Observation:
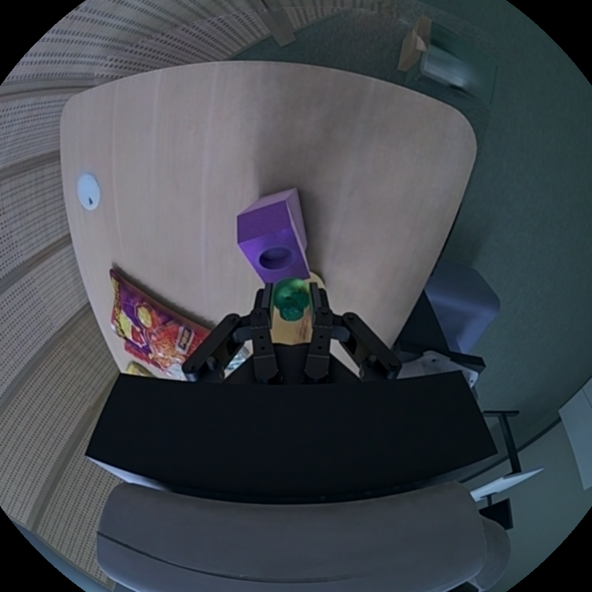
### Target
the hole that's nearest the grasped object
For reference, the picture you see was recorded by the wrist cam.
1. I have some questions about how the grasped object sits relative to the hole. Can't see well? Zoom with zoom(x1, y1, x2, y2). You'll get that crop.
zoom(230, 210, 350, 330)
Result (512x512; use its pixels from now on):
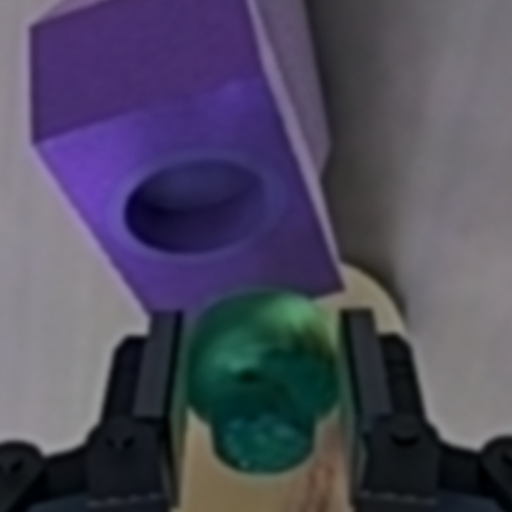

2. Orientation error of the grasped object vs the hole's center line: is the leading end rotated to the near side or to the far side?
Far side

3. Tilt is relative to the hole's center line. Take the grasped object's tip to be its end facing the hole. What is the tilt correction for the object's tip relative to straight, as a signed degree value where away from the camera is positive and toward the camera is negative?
-11°

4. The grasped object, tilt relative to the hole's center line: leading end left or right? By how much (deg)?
Right, 7°

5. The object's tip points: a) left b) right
b
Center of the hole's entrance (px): (197,209)
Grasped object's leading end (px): (262,338)
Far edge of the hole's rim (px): (206,252)
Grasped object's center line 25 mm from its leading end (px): (263,433)
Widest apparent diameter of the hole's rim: 149 px
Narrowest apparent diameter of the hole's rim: 93 px
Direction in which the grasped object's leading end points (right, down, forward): [-0.03, -0.76, 0.65]
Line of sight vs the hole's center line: 51°
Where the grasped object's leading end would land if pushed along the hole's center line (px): (236,204)
